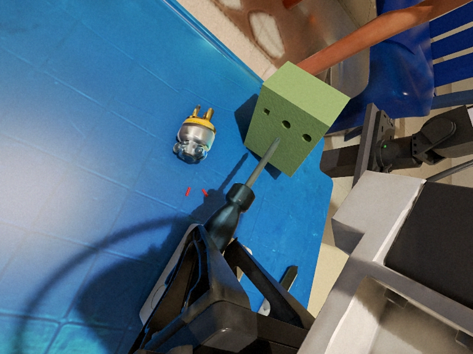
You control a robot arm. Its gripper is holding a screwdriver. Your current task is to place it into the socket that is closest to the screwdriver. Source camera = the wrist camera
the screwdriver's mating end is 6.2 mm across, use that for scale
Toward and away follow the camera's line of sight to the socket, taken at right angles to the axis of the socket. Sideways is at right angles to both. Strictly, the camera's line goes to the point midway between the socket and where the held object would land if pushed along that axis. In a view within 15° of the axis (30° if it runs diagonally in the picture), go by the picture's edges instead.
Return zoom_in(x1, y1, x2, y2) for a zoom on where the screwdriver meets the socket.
zoom_in(240, 110, 340, 210)
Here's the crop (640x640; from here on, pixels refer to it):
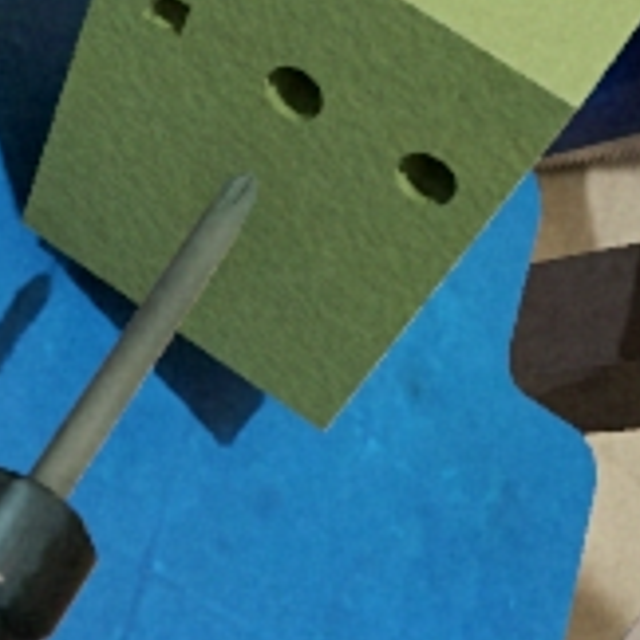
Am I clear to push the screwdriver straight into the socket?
No. Swing the screwdriver's rear end 6° left, pivoting on its leading end. Shift the screwdriver 3.3 mm left and 1.7 mm towards the camera. Then push it straight in.
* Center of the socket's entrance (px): (293, 93)
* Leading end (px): (252, 174)
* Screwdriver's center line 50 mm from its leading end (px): (98, 410)
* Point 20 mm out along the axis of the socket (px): (228, 168)
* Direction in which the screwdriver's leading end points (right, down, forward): [0.50, -0.72, 0.48]
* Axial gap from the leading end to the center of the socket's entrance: 16.4 mm
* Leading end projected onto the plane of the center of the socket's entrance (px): (304, 113)
